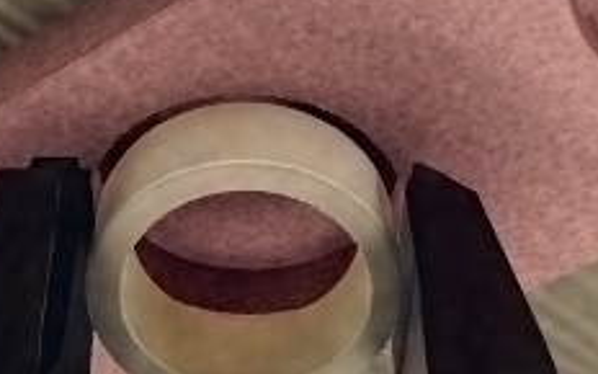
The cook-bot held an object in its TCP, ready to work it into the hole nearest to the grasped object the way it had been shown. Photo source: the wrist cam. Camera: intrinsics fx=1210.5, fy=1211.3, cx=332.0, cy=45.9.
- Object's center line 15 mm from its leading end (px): (245, 297)

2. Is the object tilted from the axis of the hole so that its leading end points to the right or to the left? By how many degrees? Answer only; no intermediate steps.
Left, 1°

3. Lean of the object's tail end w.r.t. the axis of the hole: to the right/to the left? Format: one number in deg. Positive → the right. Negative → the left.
1

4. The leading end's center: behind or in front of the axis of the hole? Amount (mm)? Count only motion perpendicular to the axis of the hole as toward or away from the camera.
In front, 3 mm

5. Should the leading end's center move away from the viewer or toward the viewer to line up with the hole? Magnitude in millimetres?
Away, 3 mm

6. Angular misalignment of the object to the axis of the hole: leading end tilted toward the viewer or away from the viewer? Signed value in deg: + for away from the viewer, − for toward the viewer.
11

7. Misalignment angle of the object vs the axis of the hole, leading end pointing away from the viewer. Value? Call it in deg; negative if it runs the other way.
11
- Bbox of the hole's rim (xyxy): [89, 95, 402, 313]
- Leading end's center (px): (246, 227)
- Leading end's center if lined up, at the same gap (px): (246, 241)
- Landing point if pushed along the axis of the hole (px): (247, 199)
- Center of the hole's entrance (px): (247, 213)
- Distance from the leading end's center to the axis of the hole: 3 mm
